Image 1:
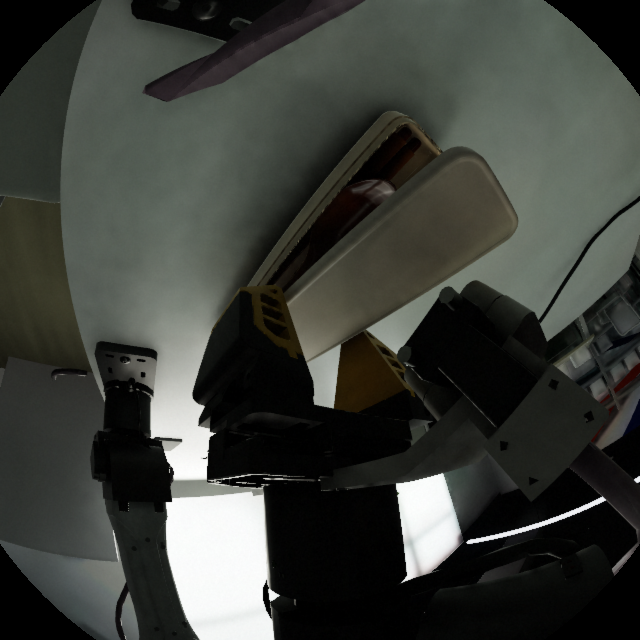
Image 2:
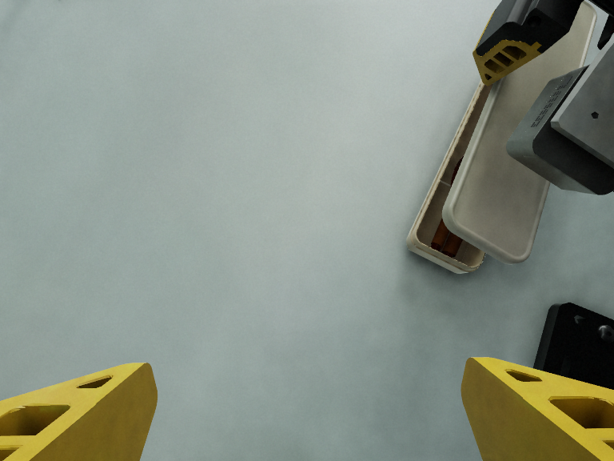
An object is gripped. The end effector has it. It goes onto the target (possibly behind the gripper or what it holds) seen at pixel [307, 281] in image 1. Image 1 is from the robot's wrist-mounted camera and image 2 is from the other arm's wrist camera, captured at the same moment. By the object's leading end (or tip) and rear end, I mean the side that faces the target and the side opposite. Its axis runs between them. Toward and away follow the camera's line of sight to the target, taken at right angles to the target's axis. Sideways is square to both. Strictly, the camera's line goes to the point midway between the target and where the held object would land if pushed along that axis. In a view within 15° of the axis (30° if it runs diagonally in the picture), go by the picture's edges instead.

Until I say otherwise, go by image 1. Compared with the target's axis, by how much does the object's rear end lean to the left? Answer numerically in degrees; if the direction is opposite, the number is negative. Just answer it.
12.1
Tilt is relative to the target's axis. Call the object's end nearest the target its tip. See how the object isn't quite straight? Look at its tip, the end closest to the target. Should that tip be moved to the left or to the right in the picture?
Left
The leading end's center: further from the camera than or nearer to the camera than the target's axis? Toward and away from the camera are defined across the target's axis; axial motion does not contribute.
Nearer
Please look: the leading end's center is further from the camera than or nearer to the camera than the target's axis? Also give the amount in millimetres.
Nearer, 2.1 mm
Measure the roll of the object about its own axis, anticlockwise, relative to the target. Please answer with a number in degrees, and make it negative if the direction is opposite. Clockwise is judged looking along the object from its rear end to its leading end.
-0.6
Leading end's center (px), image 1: (317, 314)
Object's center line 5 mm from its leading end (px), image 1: (318, 321)
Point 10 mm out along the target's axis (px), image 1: (310, 292)
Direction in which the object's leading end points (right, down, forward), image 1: [-0.02, -0.83, 0.56]
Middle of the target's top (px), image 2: (502, 122)
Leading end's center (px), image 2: (527, 102)
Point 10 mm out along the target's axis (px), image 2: (510, 115)
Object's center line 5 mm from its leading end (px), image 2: (533, 97)
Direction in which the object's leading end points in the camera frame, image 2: [-0.23, 0.27, 0.93]
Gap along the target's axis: 29.7 mm
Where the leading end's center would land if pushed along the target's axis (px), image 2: (503, 125)
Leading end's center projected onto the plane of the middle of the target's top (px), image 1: (307, 279)
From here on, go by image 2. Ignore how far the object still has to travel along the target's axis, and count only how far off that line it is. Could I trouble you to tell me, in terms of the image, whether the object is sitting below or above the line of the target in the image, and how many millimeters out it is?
Below, 1.7 mm
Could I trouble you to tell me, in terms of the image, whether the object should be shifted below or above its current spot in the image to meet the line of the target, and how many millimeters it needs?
Above, 1.7 mm
